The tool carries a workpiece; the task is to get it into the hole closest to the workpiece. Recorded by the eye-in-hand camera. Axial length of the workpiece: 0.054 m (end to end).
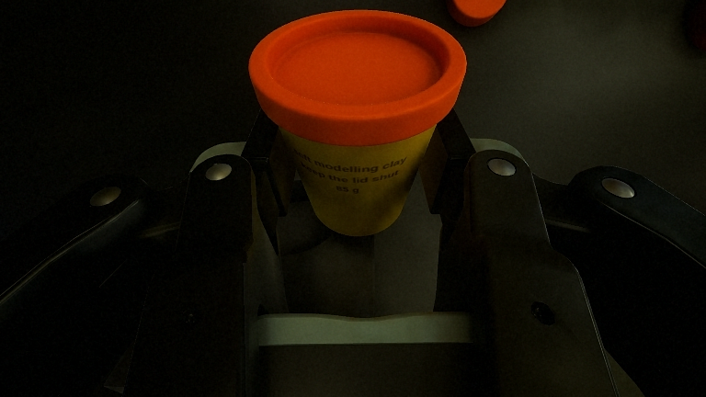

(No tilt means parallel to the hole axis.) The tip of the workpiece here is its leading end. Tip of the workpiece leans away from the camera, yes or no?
Yes
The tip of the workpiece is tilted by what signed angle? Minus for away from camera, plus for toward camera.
-11°
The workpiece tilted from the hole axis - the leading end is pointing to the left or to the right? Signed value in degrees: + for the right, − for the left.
1
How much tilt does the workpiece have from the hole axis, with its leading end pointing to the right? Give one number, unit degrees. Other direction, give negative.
1
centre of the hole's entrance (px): x=292, y=212
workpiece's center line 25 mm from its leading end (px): x=357, y=146
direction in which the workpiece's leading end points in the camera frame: [0.02, 0.60, 0.80]
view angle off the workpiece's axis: 38 degrees
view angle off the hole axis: 47 degrees
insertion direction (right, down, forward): [0.03, 0.74, 0.67]
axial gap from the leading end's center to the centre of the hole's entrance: 9 mm
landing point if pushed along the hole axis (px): x=358, y=210
